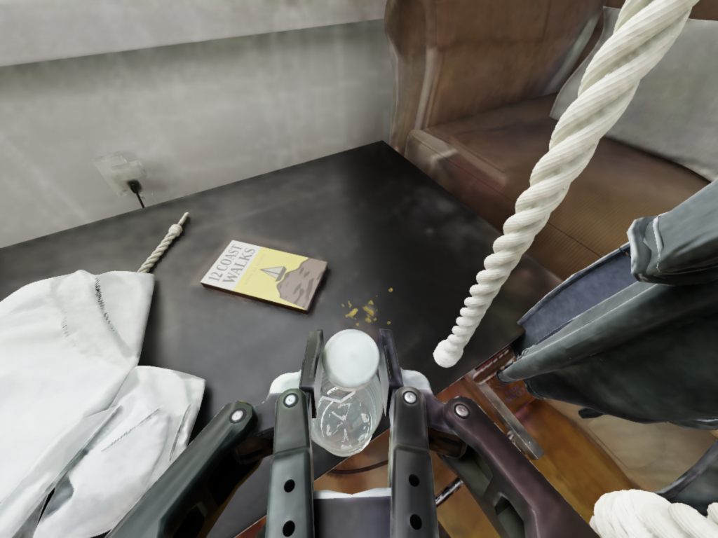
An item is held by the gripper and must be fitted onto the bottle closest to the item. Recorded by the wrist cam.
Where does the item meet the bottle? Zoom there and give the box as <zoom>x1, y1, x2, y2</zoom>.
<zoom>280, 290, 420, 430</zoom>
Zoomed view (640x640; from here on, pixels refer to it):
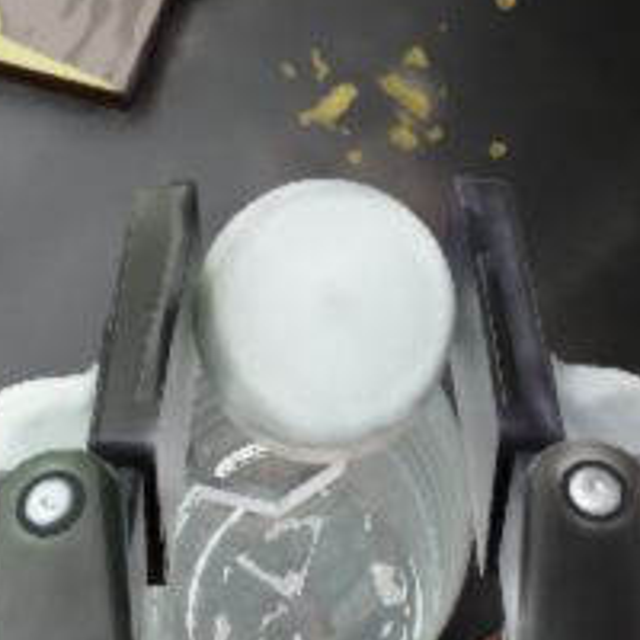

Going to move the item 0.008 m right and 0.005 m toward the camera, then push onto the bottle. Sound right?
No. That move goes the wrong way. Tilt the item's top 5° away from the camera, pivoting on its leading end. Shift the item 0.008 m left and 0.005 m toward the camera. Then slide it straight on.

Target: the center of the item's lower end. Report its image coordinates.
[325, 328]

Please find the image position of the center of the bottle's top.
[261, 393]

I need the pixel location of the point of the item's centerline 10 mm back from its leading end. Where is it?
[324, 307]

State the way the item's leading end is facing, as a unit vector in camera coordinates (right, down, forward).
[-0.01, 0.53, 0.85]

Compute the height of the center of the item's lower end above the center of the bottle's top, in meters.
0.007

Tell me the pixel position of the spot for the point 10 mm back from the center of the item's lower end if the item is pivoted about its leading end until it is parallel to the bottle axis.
[324, 299]

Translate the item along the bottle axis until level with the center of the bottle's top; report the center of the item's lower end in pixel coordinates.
[325, 347]

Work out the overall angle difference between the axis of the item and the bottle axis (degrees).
5
